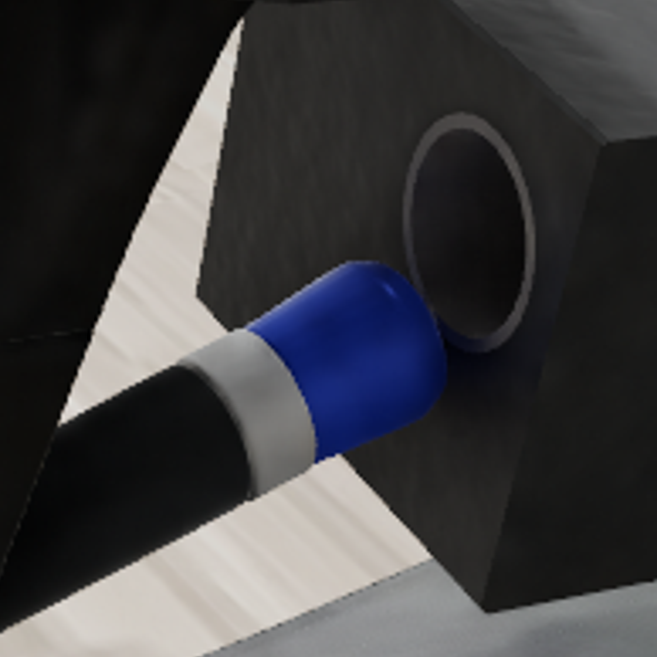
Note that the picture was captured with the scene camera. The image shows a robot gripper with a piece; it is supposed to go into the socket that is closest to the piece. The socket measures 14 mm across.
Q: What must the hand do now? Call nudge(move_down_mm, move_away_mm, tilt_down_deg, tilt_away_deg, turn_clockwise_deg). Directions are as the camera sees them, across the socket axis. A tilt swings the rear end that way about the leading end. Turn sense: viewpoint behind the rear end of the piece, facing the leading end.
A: nudge(-5.7, -4.6, -18, -6, 0)

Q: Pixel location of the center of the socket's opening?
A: (467, 234)

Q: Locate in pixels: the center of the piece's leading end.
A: (408, 327)

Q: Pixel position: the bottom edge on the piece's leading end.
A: (440, 401)

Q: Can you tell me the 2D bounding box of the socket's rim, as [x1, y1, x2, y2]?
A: [411, 128, 526, 337]

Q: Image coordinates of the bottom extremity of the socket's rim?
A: (479, 338)

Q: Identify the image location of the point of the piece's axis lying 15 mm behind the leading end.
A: (229, 423)

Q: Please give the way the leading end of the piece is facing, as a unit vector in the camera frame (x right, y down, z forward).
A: [0.83, -0.49, 0.28]

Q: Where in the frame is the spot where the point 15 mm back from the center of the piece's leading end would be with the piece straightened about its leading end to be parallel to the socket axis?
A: (221, 354)

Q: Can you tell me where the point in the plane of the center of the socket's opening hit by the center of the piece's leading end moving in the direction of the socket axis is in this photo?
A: (441, 322)
